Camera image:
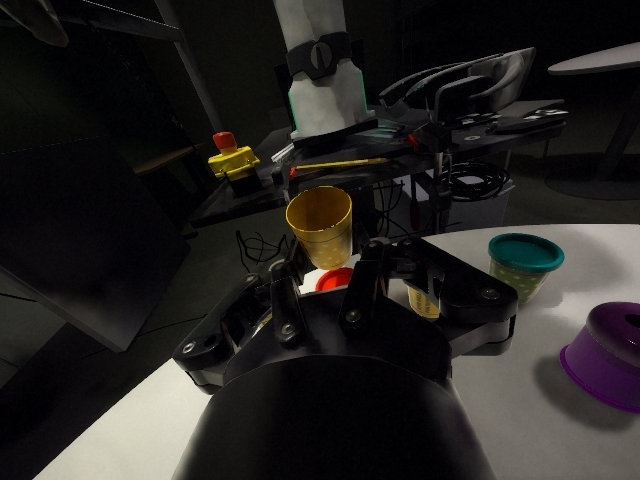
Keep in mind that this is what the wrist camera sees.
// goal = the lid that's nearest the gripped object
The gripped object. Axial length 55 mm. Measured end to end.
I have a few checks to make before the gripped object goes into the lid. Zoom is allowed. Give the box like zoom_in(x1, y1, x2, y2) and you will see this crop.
zoom_in(250, 160, 420, 330)
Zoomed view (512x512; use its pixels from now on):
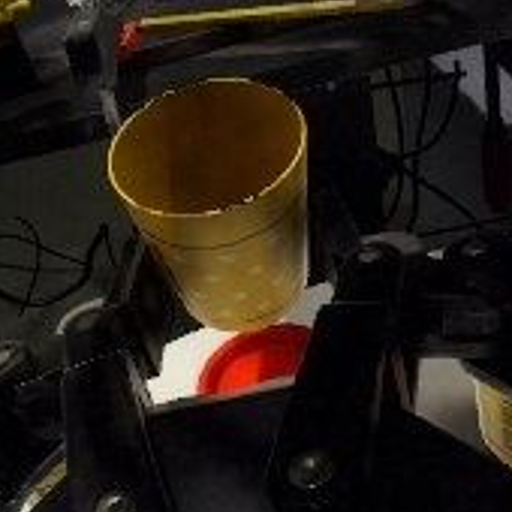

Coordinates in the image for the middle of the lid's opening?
(271, 376)

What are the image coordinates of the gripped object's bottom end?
(244, 280)

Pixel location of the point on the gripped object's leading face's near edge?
(258, 333)

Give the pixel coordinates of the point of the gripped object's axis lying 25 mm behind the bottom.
(229, 226)

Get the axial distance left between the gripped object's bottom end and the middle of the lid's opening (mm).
40.7

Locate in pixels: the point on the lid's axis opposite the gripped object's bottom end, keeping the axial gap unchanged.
(245, 281)

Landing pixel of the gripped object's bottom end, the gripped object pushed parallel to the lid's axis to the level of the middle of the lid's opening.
(269, 375)

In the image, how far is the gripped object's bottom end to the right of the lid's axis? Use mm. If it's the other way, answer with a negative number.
-0.4

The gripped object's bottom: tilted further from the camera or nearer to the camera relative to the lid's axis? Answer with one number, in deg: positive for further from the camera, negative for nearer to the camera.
15

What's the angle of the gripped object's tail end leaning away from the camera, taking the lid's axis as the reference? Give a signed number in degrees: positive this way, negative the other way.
-15

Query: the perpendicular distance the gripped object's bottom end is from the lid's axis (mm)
0.8
